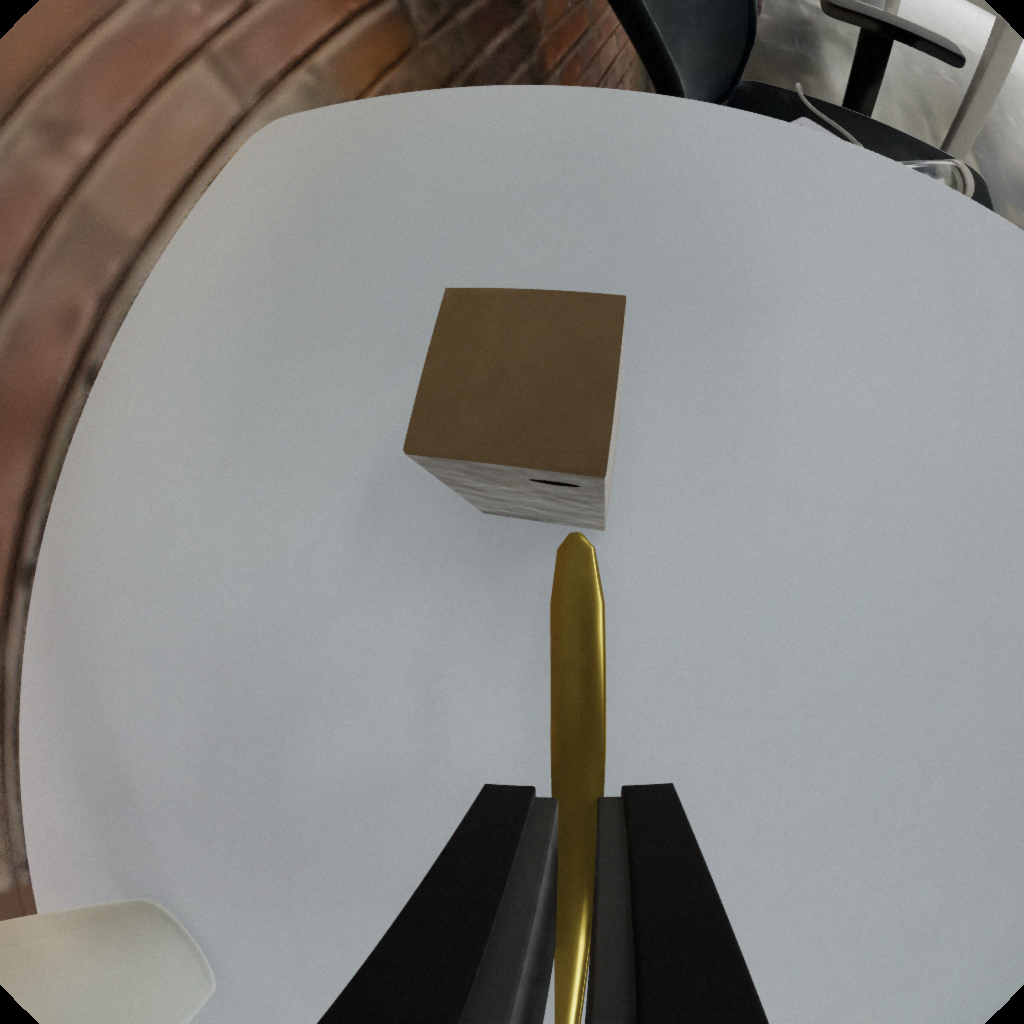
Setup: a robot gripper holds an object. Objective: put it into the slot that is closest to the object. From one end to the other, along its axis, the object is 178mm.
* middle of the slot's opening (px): (554, 483)
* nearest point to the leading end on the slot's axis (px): (546, 534)
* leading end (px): (575, 532)
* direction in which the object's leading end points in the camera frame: [-0.01, -0.98, 0.21]
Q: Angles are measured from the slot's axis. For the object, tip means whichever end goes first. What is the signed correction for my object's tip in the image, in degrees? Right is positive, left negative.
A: 11°
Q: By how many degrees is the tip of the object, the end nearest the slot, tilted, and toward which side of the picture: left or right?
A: 11° to the left
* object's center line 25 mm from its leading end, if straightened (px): (541, 725)
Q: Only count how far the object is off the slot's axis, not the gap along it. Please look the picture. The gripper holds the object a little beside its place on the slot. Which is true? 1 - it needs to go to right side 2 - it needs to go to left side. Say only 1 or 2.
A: 2
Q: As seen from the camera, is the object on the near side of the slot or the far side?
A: near
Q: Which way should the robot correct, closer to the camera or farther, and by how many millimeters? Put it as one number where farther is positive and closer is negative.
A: +6.2 mm
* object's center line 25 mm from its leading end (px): (578, 729)
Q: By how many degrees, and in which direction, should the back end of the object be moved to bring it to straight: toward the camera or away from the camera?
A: 2°, away from the camera
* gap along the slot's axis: 7.4 mm
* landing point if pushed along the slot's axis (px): (584, 477)
